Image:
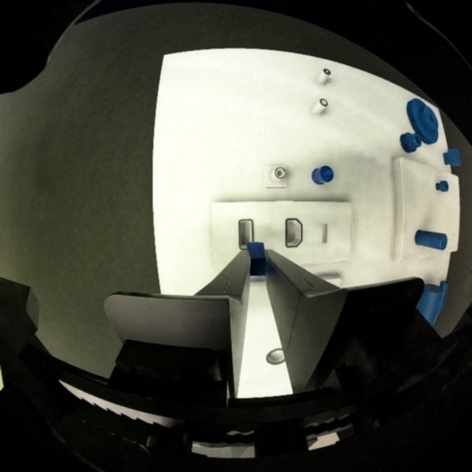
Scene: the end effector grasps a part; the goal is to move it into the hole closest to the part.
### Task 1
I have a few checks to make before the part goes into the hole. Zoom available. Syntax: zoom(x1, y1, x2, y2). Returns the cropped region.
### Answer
zoom(200, 180, 300, 280)
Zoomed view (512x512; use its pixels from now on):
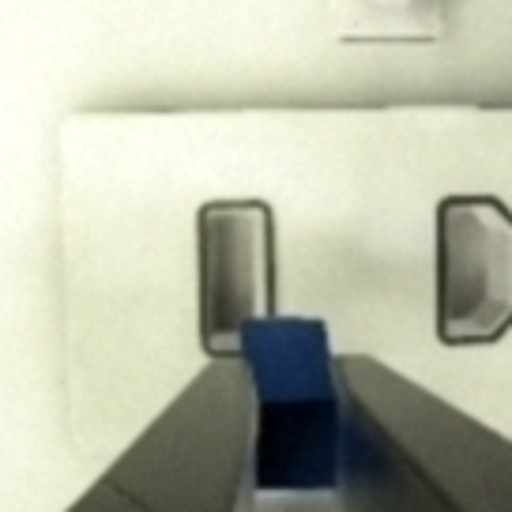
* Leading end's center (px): [275, 386]
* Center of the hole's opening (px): [236, 279]
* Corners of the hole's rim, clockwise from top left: [208, 213], [260, 212], [263, 344], [212, 346]
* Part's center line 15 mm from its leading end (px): [285, 418]
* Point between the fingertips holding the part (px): [278, 402]
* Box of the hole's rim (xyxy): [208, 212, 263, 346]
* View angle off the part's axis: 14 degrees
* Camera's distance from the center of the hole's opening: 14.9 cm
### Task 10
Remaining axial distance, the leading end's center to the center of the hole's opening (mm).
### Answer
Unclear from nearly end-on: probably 16 to 32 mm. A look from the side would settle it.
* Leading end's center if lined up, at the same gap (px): [251, 300]
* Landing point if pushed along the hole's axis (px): [257, 353]
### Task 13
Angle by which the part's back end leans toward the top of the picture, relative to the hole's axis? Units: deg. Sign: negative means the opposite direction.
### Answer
-1
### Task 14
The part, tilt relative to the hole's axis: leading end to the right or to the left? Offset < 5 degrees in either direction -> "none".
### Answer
none
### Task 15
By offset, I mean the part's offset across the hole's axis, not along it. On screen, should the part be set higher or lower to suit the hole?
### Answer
higher
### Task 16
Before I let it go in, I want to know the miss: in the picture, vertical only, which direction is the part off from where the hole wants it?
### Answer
Down
